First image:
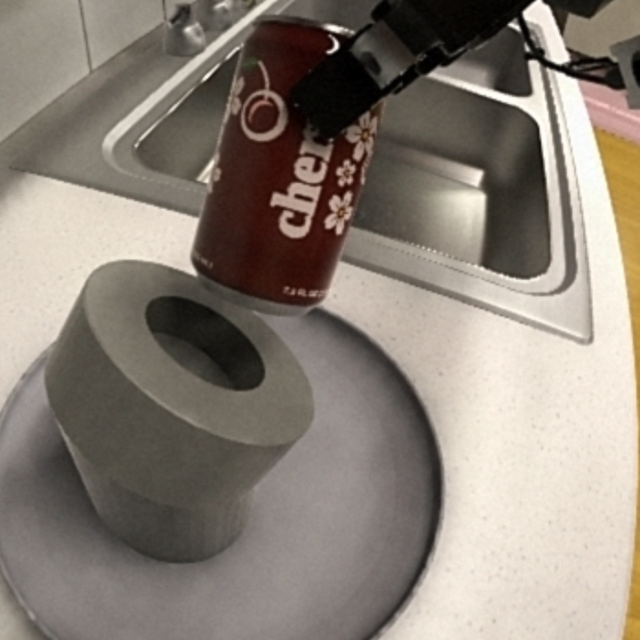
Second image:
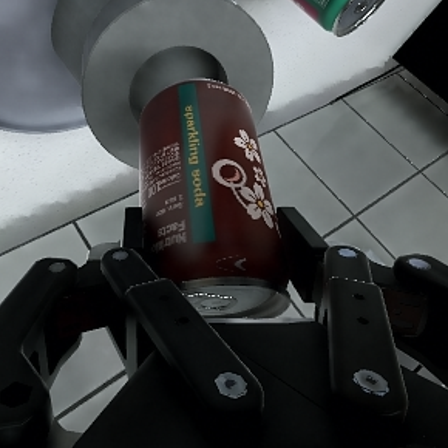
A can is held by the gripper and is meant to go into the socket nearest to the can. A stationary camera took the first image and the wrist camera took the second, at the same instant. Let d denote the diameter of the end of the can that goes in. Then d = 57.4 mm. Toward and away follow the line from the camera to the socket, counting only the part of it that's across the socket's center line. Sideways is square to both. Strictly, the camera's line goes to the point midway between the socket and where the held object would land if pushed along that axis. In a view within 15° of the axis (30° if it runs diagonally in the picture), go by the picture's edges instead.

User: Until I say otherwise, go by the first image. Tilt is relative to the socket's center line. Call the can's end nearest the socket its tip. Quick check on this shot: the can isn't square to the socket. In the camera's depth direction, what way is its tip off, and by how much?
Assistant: Toward the camera, 5°
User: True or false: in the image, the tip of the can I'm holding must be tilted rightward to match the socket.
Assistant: False
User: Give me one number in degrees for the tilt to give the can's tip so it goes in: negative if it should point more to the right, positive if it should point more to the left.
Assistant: +17°
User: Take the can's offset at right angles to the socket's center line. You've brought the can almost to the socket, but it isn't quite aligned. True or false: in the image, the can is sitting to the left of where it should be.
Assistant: False
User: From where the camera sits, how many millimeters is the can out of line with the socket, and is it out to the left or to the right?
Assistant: 4.8 mm, to the right
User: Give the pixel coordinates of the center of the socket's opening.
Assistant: [207, 340]
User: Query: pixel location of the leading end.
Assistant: [253, 294]
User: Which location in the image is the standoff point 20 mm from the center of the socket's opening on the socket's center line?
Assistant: [231, 304]
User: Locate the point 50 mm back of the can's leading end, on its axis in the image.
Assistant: [288, 173]
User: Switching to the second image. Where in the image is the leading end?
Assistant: [193, 112]
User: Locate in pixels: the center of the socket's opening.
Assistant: [179, 96]
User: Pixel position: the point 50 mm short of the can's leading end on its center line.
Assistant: [202, 190]
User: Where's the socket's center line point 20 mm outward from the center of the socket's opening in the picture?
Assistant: [185, 111]
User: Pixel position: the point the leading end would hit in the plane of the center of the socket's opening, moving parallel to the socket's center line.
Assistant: [182, 88]
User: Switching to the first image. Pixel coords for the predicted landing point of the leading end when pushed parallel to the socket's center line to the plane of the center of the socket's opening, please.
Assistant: [215, 348]
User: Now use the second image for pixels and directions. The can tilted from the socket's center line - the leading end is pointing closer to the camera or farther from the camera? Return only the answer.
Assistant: Closer
